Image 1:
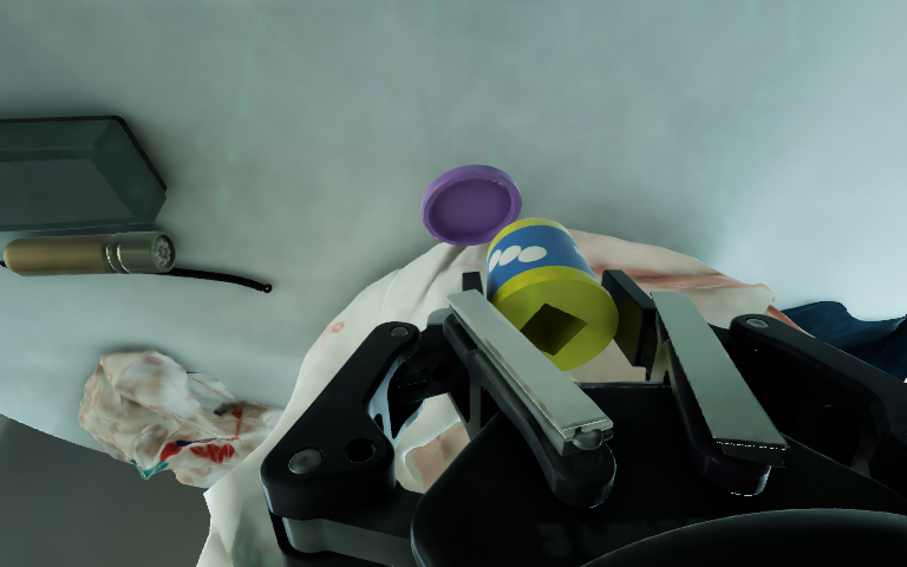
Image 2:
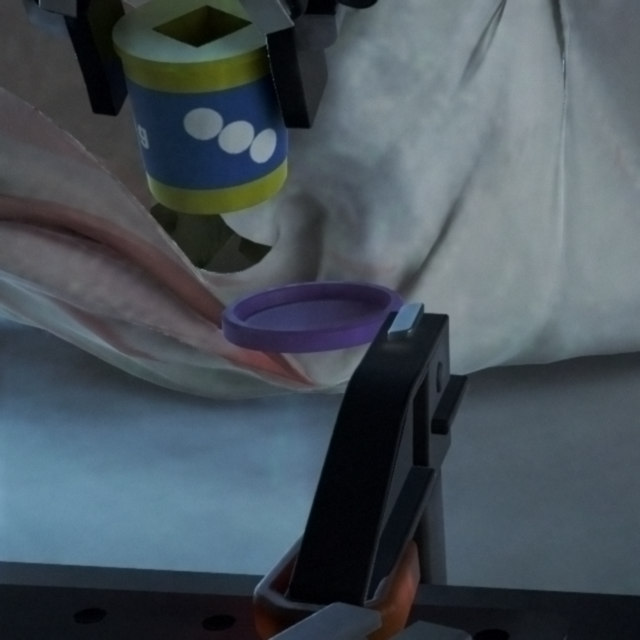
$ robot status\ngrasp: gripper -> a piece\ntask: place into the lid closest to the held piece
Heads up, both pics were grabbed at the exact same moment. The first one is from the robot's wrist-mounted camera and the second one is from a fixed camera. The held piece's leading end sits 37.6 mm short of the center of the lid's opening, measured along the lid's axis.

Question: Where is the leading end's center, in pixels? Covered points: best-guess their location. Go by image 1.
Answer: [529, 253]

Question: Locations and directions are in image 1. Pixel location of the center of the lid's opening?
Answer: [472, 213]

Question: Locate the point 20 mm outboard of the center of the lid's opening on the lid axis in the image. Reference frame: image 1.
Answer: [476, 241]

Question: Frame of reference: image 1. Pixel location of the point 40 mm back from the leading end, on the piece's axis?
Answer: [546, 314]

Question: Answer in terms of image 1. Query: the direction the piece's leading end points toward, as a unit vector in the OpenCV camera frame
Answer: [-0.01, -0.62, 0.78]

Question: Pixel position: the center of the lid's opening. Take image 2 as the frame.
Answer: [312, 305]

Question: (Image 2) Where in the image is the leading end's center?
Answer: [218, 182]

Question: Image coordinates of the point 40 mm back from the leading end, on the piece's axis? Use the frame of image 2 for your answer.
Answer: [203, 51]

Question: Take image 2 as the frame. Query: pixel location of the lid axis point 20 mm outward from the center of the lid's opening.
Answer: [306, 236]

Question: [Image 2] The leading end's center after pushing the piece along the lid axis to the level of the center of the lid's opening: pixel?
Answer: [230, 313]

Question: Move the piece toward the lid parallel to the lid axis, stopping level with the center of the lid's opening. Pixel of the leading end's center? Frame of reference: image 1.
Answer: [515, 197]

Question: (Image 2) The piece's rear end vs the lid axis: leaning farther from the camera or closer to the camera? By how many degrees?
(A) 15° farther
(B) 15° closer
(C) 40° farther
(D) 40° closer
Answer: B

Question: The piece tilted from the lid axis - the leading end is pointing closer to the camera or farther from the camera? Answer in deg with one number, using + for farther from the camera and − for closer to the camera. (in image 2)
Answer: 15

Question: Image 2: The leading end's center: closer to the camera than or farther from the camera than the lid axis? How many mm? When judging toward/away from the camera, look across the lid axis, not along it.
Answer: closer, 1.0 mm

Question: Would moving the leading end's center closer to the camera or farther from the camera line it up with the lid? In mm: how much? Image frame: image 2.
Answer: farther, 1.0 mm

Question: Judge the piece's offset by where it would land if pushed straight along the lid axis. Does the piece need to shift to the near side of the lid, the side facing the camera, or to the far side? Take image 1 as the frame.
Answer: far

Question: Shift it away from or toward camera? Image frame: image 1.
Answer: Away
